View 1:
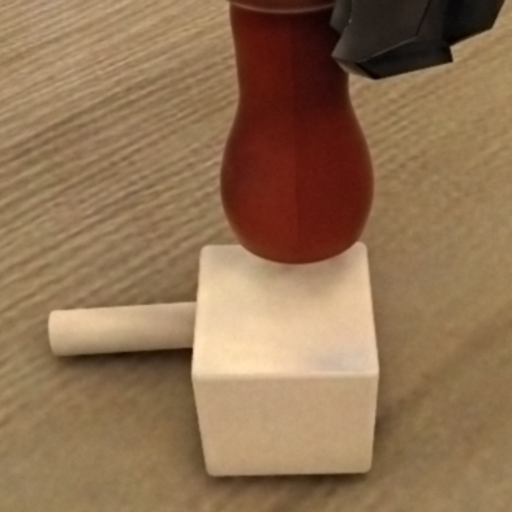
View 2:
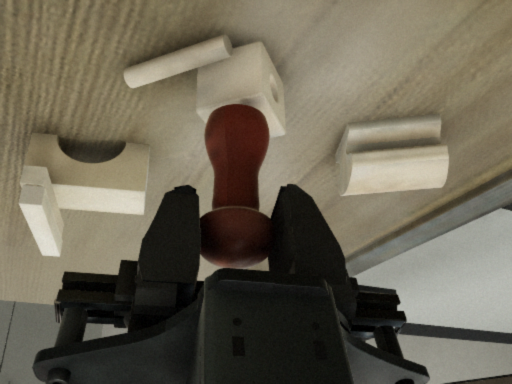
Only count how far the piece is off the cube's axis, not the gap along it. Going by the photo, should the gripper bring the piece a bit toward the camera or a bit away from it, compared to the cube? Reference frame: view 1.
A bit toward the camera, 11.8 mm.
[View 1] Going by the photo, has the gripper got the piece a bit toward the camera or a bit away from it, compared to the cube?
A bit away from the camera, 11.8 mm.
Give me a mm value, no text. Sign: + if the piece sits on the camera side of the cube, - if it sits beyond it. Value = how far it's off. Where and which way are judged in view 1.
-11.8
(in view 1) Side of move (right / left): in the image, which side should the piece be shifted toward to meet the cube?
Left
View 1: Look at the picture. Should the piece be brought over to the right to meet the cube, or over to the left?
left
